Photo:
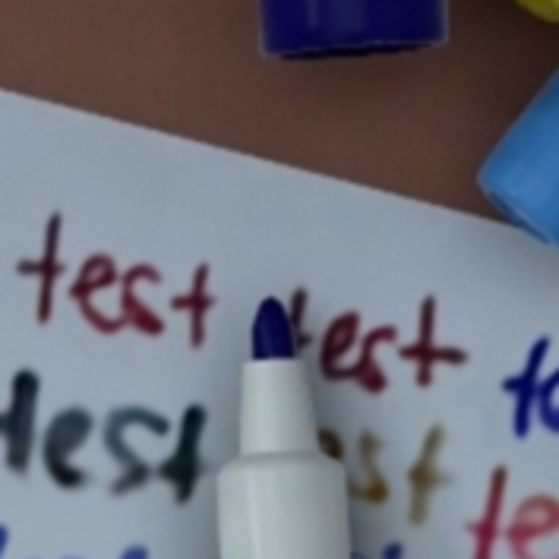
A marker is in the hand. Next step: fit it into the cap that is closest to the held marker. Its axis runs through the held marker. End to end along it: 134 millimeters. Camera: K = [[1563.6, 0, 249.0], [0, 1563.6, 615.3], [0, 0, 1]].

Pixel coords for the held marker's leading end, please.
(270, 294)

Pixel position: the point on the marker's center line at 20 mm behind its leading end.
(281, 496)

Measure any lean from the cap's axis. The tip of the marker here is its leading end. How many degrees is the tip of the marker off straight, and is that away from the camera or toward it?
13.7°, away from the camera

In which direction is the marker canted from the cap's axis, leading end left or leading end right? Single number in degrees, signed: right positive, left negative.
0.0

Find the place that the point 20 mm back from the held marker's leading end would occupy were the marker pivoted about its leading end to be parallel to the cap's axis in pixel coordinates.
(282, 492)

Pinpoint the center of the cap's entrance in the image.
(354, 51)

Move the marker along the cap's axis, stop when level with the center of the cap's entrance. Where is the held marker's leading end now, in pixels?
(256, 68)

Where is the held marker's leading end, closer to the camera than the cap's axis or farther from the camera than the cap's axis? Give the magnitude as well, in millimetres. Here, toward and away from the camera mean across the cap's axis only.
Unclear from this view: probably between 8.0 mm farther and 23.0 mm farther. I'd look again from closer, or from another side.

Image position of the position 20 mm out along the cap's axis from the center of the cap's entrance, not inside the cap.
(365, 284)

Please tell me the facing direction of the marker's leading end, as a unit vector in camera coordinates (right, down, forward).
[-0.06, -1.00, -0.03]

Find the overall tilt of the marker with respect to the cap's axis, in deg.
13.7°
